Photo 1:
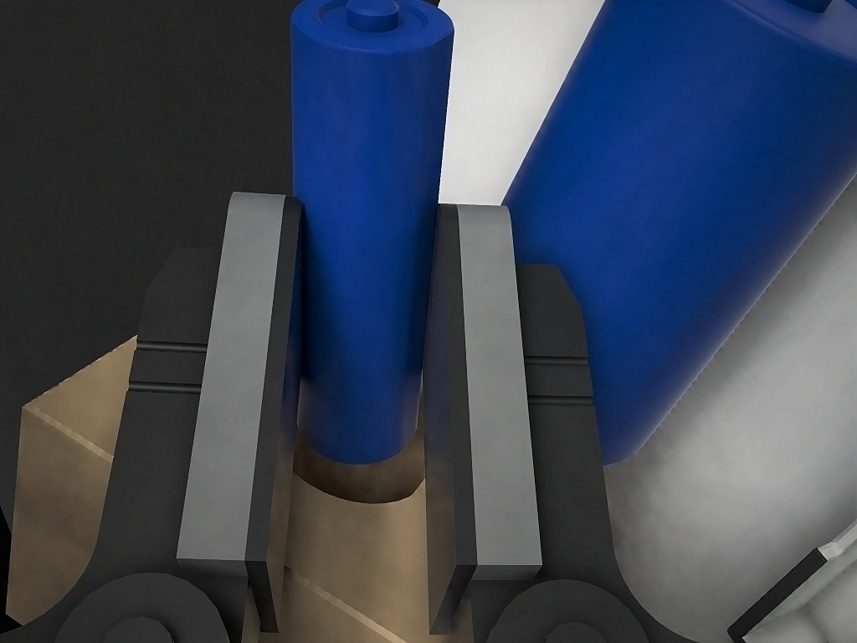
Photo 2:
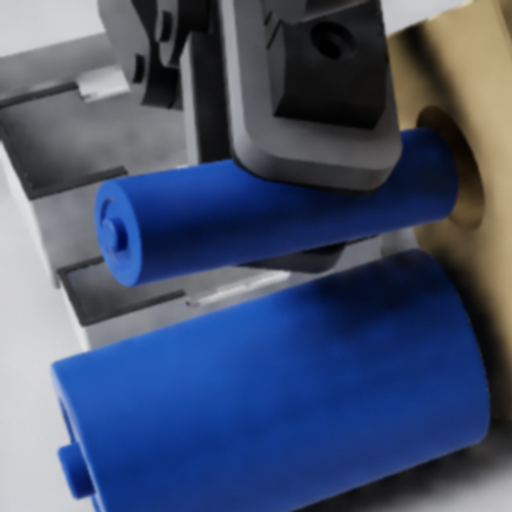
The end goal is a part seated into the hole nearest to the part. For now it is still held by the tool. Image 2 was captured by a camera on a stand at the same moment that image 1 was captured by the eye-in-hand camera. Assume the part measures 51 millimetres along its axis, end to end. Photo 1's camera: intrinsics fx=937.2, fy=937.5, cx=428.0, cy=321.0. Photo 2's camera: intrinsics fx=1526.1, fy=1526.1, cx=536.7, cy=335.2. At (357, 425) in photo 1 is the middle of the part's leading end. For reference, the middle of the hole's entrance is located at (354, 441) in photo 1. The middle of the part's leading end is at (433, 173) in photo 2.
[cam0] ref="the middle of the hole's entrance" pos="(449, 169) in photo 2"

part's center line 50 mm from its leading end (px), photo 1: (373, 13)
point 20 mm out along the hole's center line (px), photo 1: (400, 312)
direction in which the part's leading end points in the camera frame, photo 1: [-0.07, 0.78, 0.62]
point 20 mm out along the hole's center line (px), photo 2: (329, 214)
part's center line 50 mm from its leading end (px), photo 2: (114, 235)
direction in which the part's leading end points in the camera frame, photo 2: [0.78, -0.22, 0.59]
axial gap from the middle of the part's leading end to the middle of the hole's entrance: 2.8 mm
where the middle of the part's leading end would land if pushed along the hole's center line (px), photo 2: (449, 167)
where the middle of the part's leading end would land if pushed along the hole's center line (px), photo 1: (351, 441)
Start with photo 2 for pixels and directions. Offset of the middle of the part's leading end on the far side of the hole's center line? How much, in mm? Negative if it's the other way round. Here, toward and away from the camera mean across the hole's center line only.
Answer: -0.3
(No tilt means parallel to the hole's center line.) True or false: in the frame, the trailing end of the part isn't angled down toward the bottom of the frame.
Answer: True
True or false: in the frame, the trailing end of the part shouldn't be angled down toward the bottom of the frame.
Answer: False
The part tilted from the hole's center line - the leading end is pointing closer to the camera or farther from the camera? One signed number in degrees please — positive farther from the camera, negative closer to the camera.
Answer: 11
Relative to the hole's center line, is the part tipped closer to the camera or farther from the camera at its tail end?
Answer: closer
